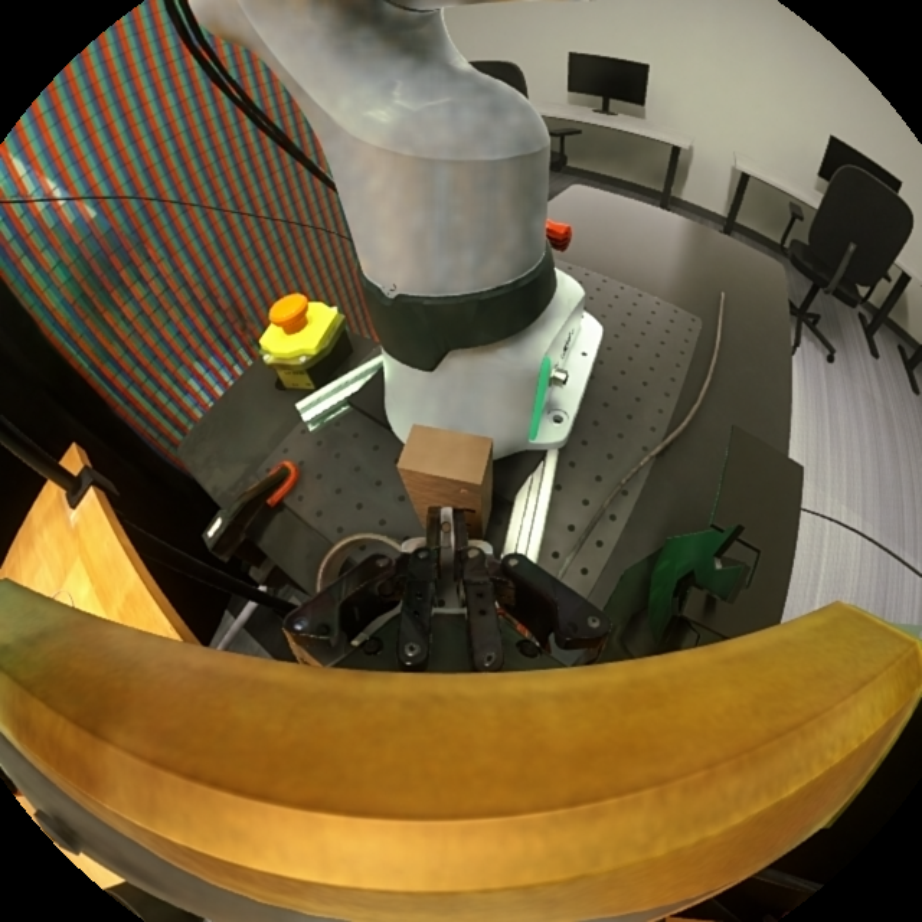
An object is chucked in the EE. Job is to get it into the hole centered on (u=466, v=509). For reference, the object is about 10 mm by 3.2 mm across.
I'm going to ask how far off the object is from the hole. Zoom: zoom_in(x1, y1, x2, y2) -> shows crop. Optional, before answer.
zoom_in(360, 430, 510, 580)
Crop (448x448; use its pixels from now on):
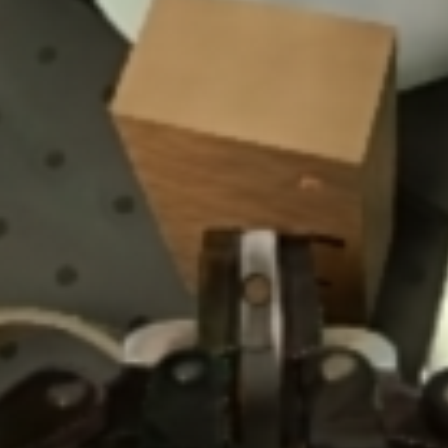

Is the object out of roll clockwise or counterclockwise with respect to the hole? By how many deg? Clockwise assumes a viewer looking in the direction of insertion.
Hard to tell from this view: somewhere between 13.0° clockwise and 26.0° counterclockwise. I'd look again from closer, or from another side.

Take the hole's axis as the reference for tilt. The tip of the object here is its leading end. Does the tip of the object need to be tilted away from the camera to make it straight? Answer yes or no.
yes

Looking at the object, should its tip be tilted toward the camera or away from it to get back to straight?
away

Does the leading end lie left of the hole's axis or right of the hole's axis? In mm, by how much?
11.5 mm left

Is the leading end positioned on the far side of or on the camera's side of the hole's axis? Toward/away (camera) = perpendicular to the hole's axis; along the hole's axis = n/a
Camera's side
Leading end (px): [259, 229]
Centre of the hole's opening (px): [317, 238]
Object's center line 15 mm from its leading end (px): [256, 306]
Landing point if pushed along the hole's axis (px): [269, 196]
